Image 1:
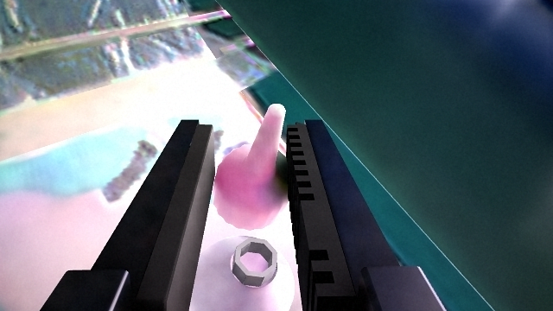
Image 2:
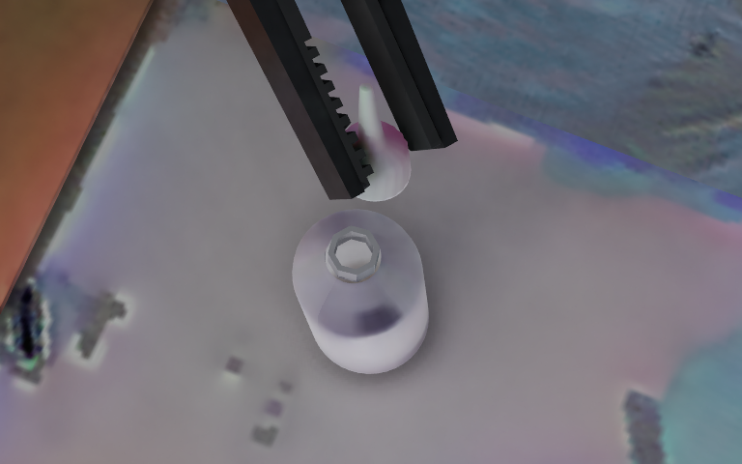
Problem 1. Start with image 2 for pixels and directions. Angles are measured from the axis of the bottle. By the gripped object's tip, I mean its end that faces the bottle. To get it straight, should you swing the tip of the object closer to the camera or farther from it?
farther
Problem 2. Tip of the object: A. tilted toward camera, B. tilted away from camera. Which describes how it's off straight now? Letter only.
A
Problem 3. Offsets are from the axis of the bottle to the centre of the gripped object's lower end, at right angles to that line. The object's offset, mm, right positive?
4 mm
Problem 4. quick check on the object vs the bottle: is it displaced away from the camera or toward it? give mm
away from the camera, 8 mm
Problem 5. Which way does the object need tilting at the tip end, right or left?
Left
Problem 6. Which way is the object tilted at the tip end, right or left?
Right
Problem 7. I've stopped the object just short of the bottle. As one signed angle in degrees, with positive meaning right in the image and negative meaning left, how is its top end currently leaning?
-4°
